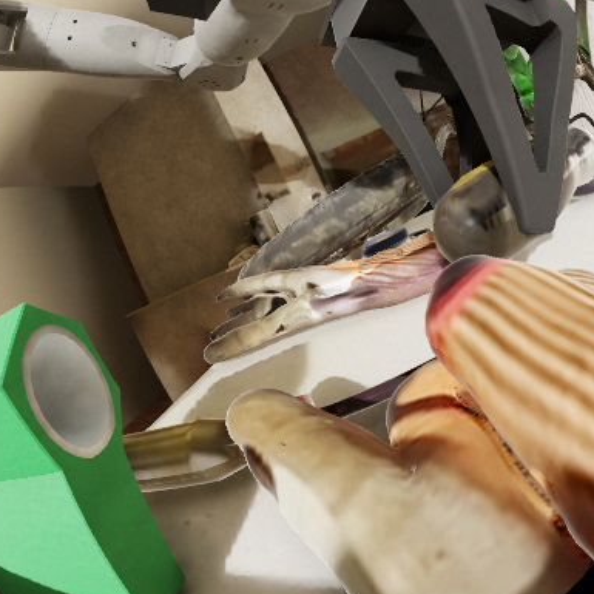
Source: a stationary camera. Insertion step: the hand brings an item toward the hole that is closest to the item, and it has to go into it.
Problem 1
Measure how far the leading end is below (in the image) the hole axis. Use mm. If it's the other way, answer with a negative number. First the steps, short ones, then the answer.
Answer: Leading end at x=446, y=243, hole at x=73, y=389
Gap along the axis ≈ 99.1 mm
Pushed straight in, it lands at x=89, y=408
Its miss has a component of 23.2 px toward the bottom of the picture
Scale that way ≈ 4.05 px/mm
Offset = 23.2 / 4.05 = 5.7 mm
Final answer: +5.7

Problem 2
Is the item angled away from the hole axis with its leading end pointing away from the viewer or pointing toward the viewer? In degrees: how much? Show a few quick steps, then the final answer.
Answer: If it were straight, the item would be seen about 126° from end-on
It's seen about 126° from end-on
Its tail end leans 126 - 126 = 0°
Final answer: 0°

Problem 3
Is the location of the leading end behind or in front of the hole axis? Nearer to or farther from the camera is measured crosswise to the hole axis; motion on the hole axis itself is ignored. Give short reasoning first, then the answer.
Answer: Leading end at x=446, y=243, hole at x=73, y=389
Gap along the axis ≈ 99.1 mm
Pushed straight in, it lands at x=89, y=408
Its miss has a component of 7.3 px away from the viewer
Scale that way ≈ 2.21 px/mm
Offset = 7.3 / 2.21 = 3.3 mm
Final answer: Behind

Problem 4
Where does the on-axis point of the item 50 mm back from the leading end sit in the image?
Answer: x=536, y=184

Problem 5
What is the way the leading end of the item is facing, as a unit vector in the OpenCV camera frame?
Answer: [-0.91, 0.42, -0.06]

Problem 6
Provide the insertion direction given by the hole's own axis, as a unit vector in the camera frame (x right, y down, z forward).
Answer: [-0.91, 0.42, -0.04]

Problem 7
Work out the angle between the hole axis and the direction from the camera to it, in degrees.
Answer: 54°

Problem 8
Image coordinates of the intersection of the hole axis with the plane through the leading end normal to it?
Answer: x=442, y=219
